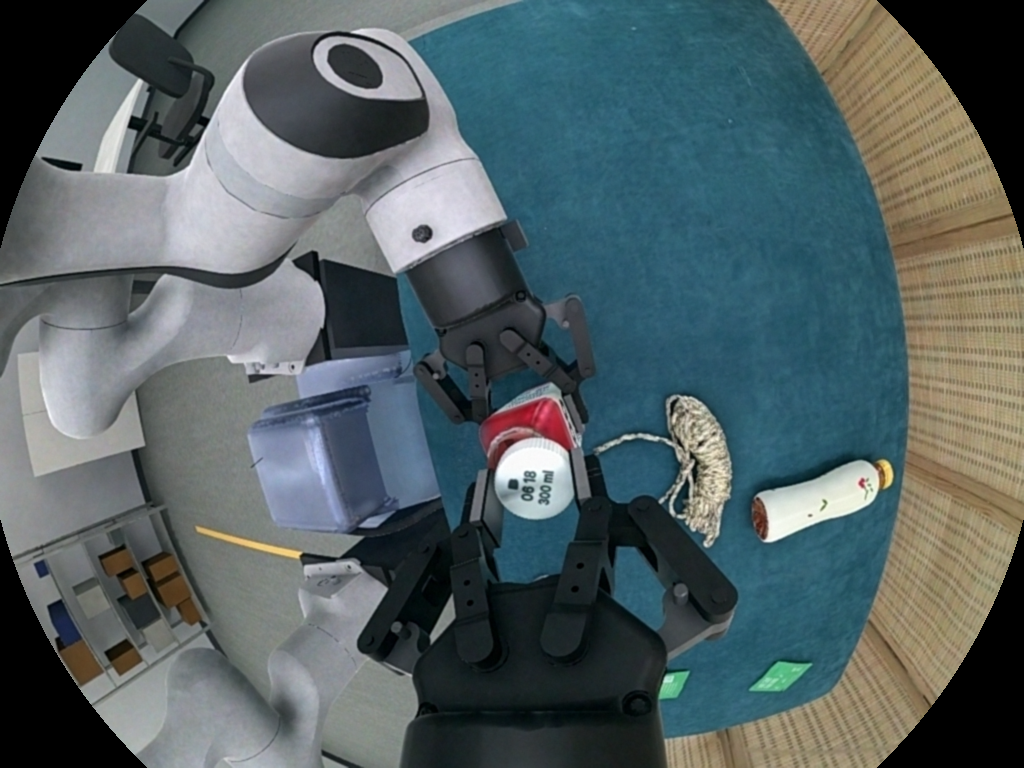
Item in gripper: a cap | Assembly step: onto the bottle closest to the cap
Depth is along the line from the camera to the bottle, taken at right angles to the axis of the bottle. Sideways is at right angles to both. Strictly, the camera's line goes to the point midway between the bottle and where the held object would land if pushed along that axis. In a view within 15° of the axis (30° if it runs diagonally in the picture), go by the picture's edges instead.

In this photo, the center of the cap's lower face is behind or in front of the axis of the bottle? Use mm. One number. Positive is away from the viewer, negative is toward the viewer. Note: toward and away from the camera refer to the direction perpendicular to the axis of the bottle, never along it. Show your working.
Leading end at (537, 471), bottle at (520, 460)
Gap along the axis ≈ 29.2 mm
Pushed straight on, it lands at (544, 454)
Its miss has a component of 16.2 px toward the viewer
Scale that way ≈ 1.52 px/mm
Offset = 16.2 / 1.52 = 10.7 mm
Final answer: -10.7

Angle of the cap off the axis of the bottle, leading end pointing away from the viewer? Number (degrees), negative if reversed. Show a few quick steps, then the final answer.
Leading end at (537, 471)
10 mm back along its center line: (535, 479)
If it were straight, that would be at (533, 478)
The difference has a component of 0.7 px away from the viewer
At about 1.8 px/mm, that's 0.7 / 1.8 = 0.4 mm
Its rear end leans asin(0.4 / 10) = 2° that way, so its leading end points toward the viewer
Final answer: -2

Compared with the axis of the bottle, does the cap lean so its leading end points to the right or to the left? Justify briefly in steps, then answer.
Leading end at (537, 471)
10 mm back along its center line: (535, 479)
If it were straight, that would be at (533, 478)
The difference has a component of 2.4 px to the right
At about 1.97 px/mm, that's 2.4 / 1.97 = 1.2 mm
Its rear end leans asin(1.2 / 10) = 7° that way, so its leading end points to the left
Final answer: Left

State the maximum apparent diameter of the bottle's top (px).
69 px

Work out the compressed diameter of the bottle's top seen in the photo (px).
64 px

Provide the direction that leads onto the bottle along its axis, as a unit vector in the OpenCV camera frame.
[0.23, -0.12, 0.97]
